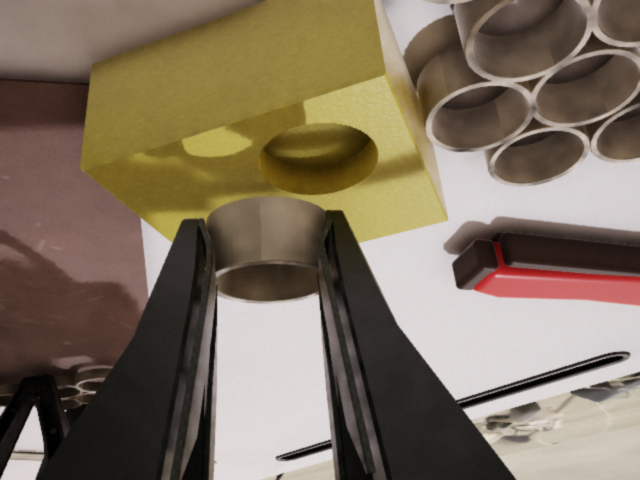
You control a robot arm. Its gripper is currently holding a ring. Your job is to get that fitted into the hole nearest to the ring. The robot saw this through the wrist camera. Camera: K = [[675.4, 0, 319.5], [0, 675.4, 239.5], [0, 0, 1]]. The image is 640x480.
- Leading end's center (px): (268, 224)
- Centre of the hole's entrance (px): (318, 161)
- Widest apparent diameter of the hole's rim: 120 px
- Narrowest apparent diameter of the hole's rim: 71 px
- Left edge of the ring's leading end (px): (206, 227)
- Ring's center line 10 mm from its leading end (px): (269, 269)
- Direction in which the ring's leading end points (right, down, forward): [-0.05, -0.92, 0.39]
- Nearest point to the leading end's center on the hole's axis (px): (324, 220)
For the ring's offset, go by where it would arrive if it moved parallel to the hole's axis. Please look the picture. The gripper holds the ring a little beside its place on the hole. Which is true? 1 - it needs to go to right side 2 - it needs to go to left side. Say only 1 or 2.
1
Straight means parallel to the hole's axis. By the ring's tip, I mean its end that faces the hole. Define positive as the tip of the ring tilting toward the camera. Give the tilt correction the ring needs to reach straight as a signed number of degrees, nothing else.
-6
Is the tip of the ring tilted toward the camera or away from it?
toward
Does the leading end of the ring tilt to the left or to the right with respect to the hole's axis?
Right
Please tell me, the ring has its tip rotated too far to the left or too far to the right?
Too far to the right.
